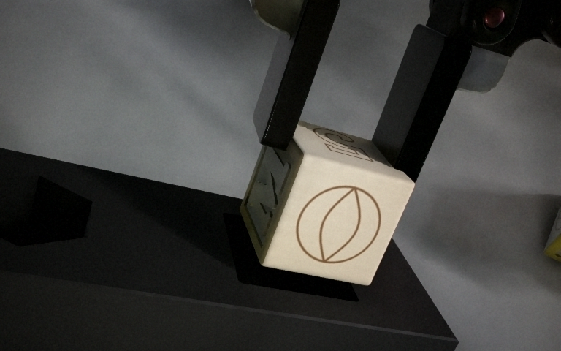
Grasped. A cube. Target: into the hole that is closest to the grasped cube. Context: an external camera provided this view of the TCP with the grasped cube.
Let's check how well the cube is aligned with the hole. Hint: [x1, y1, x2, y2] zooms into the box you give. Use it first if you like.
[100, 51, 400, 351]
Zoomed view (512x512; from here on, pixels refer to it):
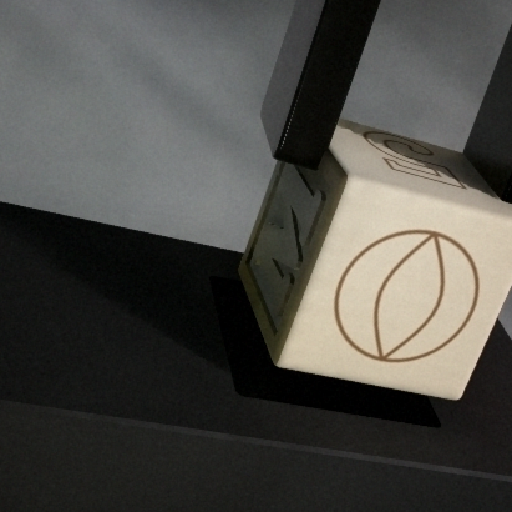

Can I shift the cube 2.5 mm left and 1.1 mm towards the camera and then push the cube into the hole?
Not yet. Tilt the cube's back end 4 degrees towards the camera, pivoting on its leading end. Then make that move, and guide it straight in.

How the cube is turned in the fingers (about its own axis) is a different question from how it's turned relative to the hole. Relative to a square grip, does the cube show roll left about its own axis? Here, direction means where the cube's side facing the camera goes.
no

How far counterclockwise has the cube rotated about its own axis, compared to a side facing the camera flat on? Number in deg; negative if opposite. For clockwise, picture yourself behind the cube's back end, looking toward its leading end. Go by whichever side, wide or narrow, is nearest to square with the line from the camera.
+26
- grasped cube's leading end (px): (342, 334)
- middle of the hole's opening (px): (319, 348)
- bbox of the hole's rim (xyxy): [208, 274, 443, 429]
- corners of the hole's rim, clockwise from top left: (208, 274), (386, 310), (443, 429), (235, 395)
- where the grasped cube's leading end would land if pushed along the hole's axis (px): (335, 351)
